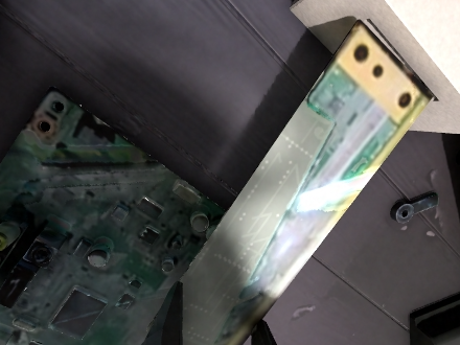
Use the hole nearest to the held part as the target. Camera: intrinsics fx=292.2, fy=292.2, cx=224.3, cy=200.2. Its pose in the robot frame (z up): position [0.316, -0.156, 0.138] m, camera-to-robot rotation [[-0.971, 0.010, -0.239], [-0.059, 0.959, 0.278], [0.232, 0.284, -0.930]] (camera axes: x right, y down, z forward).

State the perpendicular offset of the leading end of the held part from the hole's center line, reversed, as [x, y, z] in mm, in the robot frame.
[-3.7, 2.3, -2.2]
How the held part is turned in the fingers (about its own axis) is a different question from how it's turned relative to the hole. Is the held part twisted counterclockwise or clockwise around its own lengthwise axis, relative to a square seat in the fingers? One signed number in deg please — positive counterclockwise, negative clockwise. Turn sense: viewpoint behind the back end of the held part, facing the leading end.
1
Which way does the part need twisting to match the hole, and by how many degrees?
Clockwise, 2°
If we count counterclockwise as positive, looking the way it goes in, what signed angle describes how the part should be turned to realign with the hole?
-2°
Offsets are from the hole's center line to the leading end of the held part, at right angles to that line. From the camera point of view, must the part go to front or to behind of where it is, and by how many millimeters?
To behind, 4.1 mm
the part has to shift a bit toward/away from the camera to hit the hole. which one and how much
away, 4.1 mm
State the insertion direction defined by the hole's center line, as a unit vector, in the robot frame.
[-0.53, -0.85, 0.00]
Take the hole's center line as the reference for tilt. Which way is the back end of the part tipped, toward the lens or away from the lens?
Away from the lens
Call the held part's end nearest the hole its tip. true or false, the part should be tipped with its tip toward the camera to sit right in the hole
false
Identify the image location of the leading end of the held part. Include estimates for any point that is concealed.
(398, 59)
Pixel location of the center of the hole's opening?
(403, 63)
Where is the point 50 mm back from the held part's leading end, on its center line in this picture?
(319, 168)
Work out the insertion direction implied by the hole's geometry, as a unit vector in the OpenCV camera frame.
[0.57, -0.82, -0.11]
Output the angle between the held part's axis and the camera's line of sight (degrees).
64°
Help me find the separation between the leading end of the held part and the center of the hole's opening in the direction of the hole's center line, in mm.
1.9 mm
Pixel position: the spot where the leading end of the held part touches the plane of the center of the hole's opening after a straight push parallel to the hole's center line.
(401, 54)
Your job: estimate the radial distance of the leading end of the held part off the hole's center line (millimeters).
4.8 mm
